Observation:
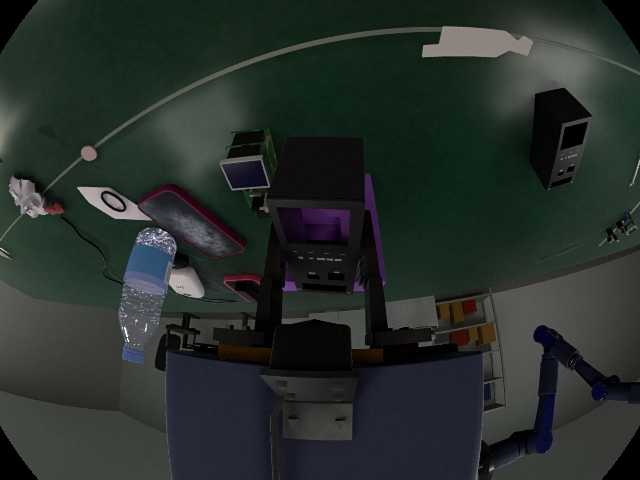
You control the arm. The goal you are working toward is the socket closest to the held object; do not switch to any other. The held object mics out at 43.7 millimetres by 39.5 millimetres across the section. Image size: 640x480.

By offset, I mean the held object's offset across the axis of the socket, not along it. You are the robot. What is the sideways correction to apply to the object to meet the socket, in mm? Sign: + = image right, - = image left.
-10.6 mm
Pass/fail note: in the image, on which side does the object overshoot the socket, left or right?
Right
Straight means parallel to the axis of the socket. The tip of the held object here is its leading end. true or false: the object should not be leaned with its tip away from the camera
false
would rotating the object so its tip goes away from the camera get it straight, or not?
yes
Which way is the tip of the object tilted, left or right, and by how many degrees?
Right, 6 degrees
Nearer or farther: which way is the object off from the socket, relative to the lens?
Nearer
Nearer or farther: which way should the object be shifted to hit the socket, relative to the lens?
Farther
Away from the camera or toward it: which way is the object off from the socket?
toward
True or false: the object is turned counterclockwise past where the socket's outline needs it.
False
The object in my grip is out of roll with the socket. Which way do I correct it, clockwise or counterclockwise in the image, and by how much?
Counterclockwise, by 6°.
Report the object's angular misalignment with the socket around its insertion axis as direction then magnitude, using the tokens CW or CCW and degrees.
CW 6
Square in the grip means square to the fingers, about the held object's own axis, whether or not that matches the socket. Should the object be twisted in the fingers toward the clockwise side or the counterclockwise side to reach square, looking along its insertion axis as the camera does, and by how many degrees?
the counterclockwise side, 5 degrees
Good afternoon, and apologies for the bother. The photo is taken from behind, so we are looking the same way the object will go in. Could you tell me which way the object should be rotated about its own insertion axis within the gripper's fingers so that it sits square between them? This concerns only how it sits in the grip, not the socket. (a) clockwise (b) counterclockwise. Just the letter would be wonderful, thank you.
b
